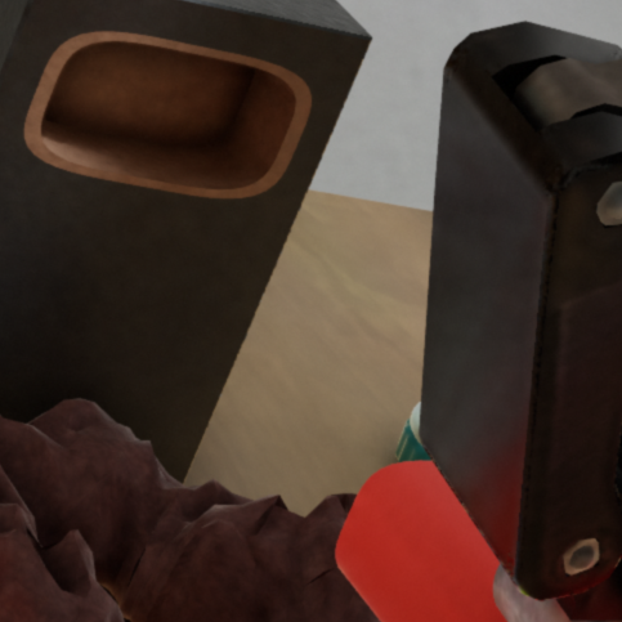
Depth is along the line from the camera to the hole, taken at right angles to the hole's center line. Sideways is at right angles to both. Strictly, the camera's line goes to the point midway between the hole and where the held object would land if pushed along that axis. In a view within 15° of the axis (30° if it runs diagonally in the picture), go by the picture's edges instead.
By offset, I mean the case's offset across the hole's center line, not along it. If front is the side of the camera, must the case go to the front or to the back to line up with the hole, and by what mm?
To the front, 7.5 mm.
